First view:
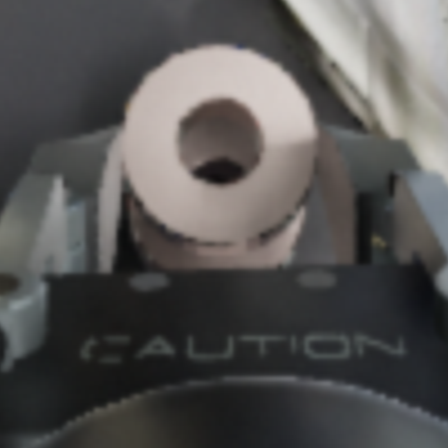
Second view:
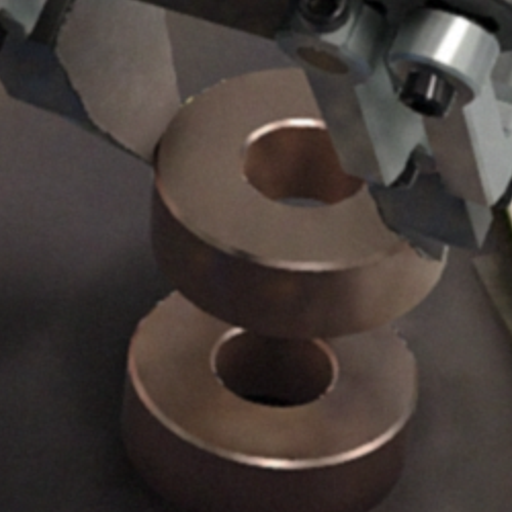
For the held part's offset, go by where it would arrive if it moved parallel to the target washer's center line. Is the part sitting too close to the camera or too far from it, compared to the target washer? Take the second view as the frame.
Too far
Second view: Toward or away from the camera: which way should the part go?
Toward the camera
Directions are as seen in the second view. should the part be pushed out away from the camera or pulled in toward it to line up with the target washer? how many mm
pulled in toward the camera, 3.1 mm
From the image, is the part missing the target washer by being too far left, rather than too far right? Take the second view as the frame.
No
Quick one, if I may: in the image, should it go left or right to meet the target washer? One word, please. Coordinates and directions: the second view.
left
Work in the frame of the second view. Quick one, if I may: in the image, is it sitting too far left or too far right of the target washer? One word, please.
right
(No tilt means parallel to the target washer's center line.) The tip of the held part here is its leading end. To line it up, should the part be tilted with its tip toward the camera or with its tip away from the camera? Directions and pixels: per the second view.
Tilt it 4° with its tip toward the camera.
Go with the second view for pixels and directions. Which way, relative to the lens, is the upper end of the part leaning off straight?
Toward the lens
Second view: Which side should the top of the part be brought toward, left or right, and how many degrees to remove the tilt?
Right, 3°
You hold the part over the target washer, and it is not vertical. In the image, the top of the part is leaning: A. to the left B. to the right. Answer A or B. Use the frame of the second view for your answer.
A
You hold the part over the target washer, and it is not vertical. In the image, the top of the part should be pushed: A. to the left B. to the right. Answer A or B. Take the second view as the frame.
B
